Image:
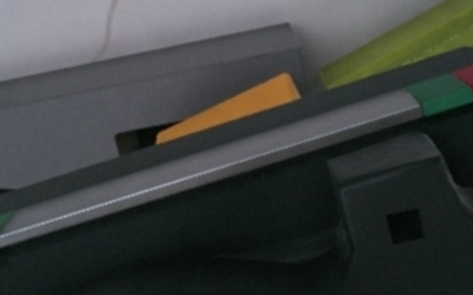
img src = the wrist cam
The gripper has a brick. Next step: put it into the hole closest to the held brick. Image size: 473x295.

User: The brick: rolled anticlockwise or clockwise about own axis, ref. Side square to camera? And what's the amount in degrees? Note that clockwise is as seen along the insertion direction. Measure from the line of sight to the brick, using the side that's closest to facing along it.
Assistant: Anticlockwise, 20.2°
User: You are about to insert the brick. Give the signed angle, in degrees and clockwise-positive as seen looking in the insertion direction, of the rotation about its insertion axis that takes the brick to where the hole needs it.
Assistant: +15.2°
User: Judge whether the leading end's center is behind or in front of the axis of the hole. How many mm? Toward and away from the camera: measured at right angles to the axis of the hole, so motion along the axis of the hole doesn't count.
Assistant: In front, 8.3 mm
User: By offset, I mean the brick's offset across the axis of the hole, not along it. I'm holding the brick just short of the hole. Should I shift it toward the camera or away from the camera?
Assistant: I should shift it away from the camera.
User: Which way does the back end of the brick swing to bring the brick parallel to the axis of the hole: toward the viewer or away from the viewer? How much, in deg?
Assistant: Toward, 6.5°
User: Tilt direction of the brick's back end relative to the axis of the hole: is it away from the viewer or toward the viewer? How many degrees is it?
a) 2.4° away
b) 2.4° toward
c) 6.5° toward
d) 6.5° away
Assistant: d
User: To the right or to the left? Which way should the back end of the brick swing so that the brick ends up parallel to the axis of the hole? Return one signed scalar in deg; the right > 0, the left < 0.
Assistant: -1.8
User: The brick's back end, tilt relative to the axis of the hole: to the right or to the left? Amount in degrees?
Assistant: Right, 1.8°
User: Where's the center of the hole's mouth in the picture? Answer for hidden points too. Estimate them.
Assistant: (202, 188)
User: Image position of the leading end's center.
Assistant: (252, 162)
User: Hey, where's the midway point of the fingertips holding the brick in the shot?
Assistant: (255, 198)
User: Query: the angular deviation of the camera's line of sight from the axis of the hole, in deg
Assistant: 21.5°
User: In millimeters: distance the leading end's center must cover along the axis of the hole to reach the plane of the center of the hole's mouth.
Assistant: 4.4 mm
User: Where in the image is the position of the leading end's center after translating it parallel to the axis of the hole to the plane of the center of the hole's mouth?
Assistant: (252, 156)
